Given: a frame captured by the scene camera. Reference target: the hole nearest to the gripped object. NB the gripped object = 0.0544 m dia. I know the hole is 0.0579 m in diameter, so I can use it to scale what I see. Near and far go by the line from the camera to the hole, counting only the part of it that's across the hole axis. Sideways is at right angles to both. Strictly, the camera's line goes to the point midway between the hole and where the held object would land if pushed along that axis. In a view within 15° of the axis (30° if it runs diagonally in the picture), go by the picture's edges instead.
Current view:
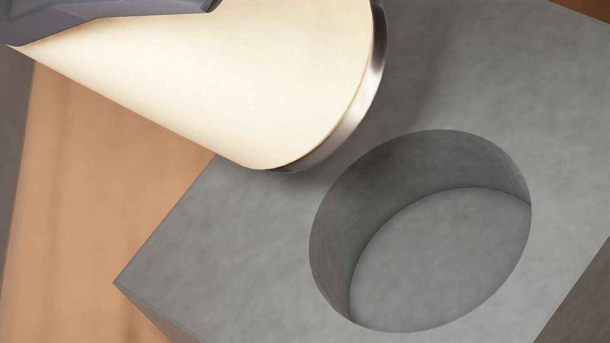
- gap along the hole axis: 36.7 mm
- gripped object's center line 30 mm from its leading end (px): [216, 26]
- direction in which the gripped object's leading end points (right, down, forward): [0.69, 0.29, 0.67]
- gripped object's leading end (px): [305, 70]
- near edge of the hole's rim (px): [472, 311]
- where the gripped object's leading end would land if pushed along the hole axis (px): [358, 151]
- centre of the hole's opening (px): [417, 227]

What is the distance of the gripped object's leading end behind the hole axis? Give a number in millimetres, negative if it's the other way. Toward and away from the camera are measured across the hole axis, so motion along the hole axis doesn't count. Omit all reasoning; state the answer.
30.9

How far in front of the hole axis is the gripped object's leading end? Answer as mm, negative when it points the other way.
-30.9
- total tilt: 23°
